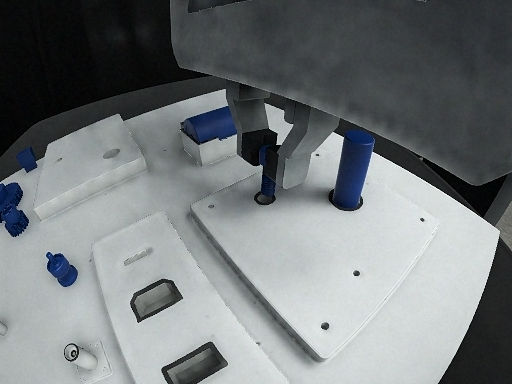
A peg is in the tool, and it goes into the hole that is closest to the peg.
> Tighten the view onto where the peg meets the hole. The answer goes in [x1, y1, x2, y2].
[210, 140, 310, 240]
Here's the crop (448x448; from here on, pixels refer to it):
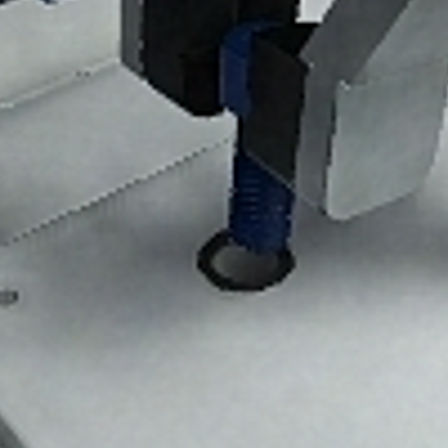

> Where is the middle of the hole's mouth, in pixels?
[245, 259]

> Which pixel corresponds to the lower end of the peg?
[258, 236]

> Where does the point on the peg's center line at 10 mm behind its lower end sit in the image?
[264, 173]

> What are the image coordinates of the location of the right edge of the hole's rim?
[279, 258]

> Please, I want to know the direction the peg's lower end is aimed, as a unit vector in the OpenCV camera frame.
[-0.05, 0.81, 0.58]

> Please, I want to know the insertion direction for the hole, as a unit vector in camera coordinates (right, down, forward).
[0.04, 0.77, 0.64]

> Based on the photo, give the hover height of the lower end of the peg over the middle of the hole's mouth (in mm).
2.3 mm

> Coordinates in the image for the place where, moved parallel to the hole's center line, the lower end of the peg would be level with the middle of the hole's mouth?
[258, 250]

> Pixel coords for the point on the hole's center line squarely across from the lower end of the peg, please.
[245, 245]

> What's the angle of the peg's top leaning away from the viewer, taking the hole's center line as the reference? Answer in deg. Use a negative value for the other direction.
5

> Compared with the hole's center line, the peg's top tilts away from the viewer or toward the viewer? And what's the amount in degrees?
away, 5 degrees

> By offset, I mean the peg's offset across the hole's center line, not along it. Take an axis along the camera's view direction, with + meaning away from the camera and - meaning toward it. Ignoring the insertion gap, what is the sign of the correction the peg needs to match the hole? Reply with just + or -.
-

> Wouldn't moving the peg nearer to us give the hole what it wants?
Yes

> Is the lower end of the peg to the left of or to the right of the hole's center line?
right

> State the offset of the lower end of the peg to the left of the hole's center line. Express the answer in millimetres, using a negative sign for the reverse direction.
-1.7

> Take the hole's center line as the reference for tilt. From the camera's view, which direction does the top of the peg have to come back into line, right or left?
Left

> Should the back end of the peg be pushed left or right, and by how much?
Left, 5°
